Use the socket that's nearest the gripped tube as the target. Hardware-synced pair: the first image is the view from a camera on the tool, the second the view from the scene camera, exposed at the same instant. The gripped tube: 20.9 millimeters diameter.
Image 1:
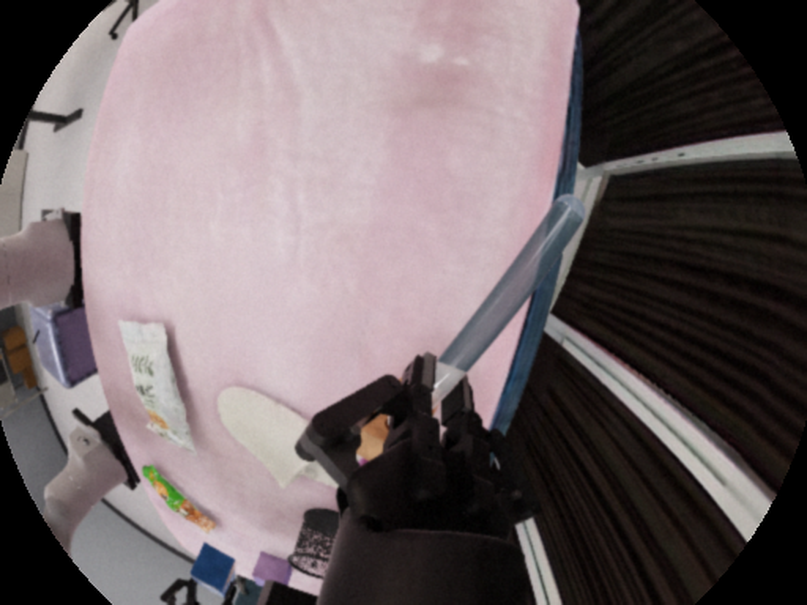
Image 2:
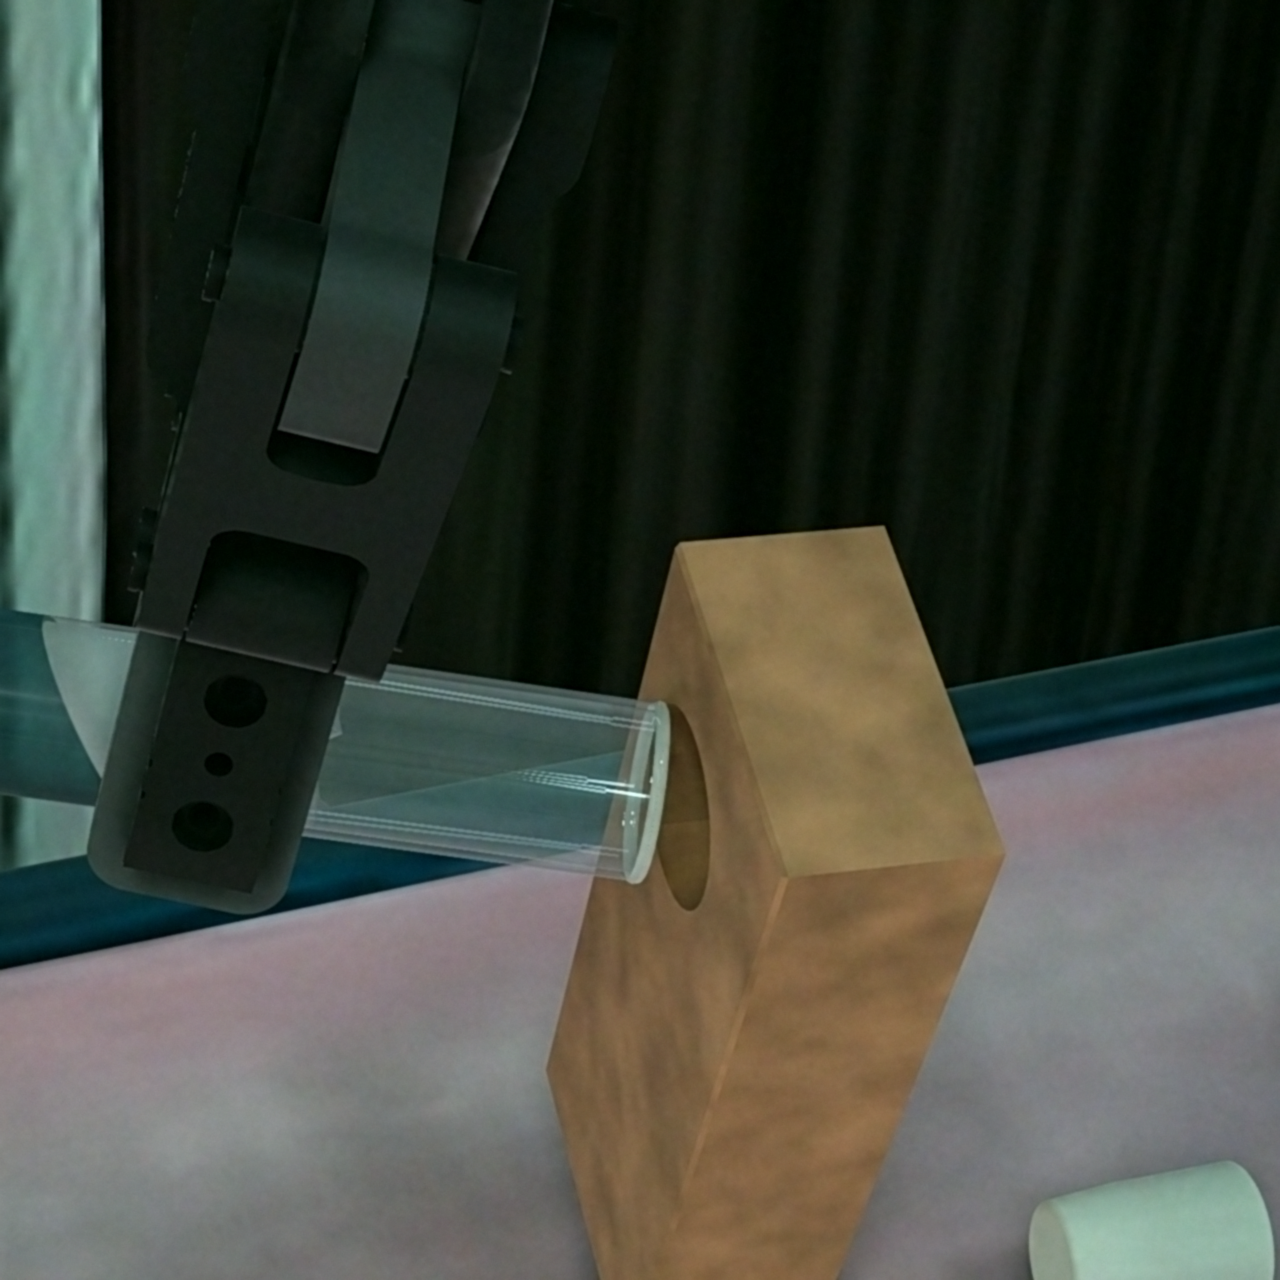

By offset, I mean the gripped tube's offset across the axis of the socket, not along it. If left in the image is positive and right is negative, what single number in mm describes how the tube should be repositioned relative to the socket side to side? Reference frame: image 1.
-0.7 mm

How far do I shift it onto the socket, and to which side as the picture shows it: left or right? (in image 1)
0.7 mm to the right

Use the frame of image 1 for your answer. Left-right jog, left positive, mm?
-0.7 mm

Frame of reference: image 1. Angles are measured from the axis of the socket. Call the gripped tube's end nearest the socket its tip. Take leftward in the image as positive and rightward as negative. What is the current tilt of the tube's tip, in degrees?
15.3°

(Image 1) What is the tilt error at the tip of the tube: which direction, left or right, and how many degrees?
Left, 15.3°

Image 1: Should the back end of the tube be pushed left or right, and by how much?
Left, 15.3°

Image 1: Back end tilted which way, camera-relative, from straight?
Toward the camera.

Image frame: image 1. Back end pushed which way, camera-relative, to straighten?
Away from the camera.

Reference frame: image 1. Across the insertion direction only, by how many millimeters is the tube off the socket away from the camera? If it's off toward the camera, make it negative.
-3.5 mm

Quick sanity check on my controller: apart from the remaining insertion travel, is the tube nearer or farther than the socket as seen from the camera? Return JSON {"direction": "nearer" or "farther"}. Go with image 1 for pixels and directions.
{"direction": "nearer"}
